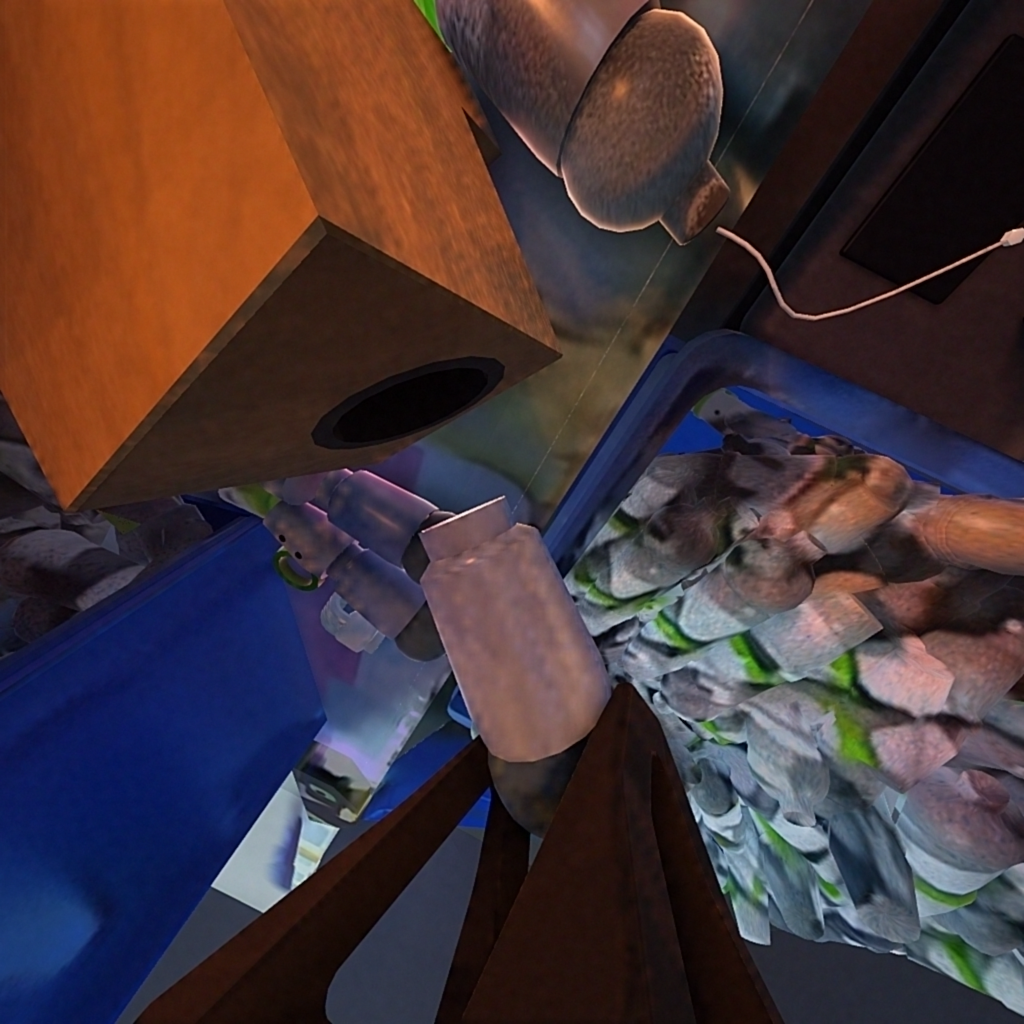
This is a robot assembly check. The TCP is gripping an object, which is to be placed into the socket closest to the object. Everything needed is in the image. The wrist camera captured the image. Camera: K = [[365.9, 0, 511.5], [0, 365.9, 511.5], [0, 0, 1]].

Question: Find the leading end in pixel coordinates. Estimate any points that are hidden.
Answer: [462, 514]
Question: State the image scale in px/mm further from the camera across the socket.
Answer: 1.4
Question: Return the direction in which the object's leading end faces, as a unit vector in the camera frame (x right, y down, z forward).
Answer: [-0.39, -0.92, -0.07]
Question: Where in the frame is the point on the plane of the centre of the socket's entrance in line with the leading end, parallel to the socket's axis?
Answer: [419, 416]
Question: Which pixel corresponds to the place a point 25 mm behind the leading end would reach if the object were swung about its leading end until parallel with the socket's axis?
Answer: [504, 609]
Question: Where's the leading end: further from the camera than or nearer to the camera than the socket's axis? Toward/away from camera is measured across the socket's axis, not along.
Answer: further
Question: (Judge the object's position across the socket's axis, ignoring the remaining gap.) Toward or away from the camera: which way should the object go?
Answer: Toward the camera
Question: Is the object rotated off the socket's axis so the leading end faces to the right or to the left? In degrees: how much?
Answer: 0 degrees
